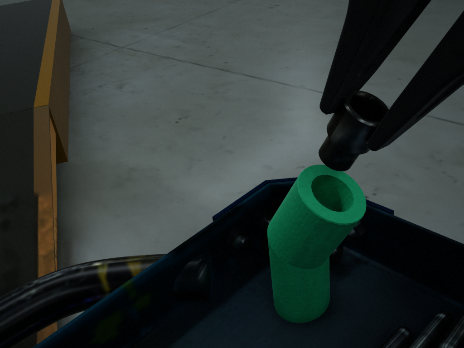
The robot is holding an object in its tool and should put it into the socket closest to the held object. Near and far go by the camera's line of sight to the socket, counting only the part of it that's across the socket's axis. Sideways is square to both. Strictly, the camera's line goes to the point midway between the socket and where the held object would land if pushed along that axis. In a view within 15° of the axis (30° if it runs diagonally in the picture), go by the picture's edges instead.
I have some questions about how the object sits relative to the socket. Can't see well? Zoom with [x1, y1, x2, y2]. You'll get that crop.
[210, 40, 400, 230]
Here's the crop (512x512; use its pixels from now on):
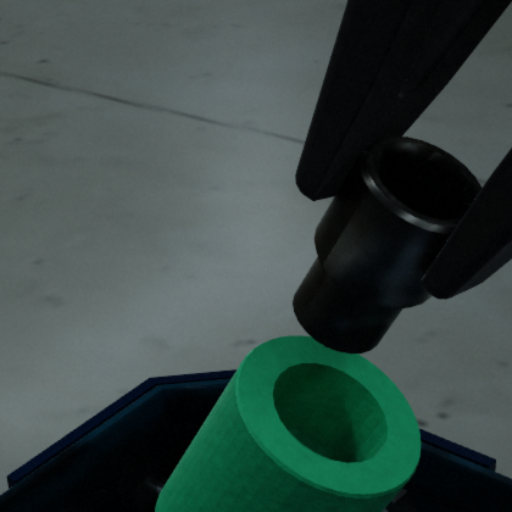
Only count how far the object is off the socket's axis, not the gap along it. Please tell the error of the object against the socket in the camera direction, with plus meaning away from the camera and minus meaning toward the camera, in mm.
-6 mm
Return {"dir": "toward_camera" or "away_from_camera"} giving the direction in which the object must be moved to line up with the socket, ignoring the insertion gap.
{"dir": "away_from_camera"}
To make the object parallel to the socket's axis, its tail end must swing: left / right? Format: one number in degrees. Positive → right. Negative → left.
1
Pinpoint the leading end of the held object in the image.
(335, 319)
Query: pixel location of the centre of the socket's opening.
(330, 411)
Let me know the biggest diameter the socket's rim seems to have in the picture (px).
127 px
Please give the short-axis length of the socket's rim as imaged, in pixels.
84 px
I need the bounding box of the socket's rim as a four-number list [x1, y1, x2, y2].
[272, 363, 387, 462]
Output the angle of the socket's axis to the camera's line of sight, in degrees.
48°
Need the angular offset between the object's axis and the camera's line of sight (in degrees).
51°
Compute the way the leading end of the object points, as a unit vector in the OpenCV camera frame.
[-0.28, 0.63, 0.72]
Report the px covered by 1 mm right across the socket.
7.1
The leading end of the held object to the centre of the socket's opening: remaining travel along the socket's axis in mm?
20 mm
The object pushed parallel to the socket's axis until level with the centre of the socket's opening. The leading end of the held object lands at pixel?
(274, 410)
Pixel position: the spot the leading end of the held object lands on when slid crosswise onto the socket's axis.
(395, 322)
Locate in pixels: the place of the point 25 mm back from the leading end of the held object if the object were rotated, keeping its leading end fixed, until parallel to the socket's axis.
(429, 181)
